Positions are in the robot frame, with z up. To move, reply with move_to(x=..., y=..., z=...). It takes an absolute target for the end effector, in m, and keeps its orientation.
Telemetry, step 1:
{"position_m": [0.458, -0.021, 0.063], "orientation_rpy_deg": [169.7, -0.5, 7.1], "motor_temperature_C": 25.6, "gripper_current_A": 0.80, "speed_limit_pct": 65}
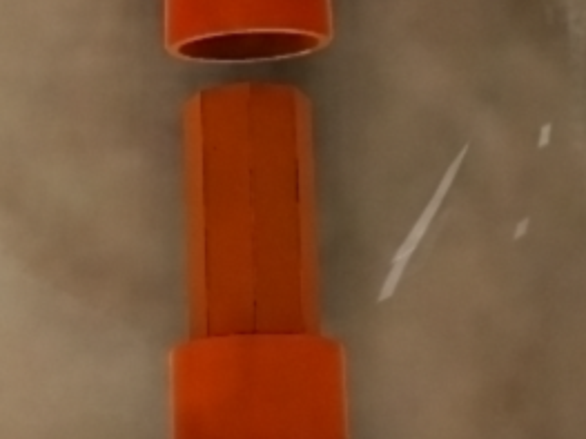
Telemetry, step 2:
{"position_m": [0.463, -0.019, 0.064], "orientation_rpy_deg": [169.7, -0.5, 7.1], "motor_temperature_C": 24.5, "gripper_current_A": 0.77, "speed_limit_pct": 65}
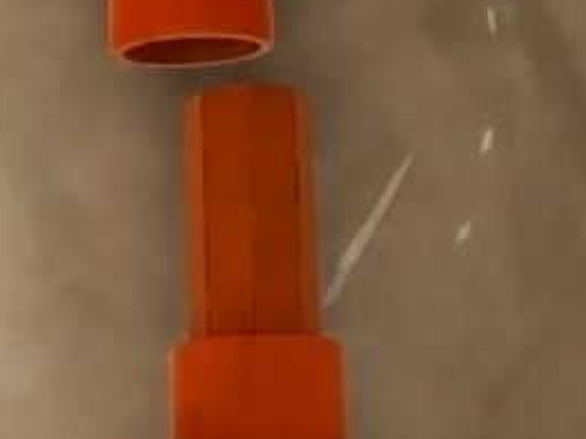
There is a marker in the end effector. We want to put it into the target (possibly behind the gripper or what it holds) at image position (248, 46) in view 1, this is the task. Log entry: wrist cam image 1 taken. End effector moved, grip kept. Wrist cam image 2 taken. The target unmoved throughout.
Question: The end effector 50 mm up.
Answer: move_to(x=0.463, y=-0.019, z=0.114)
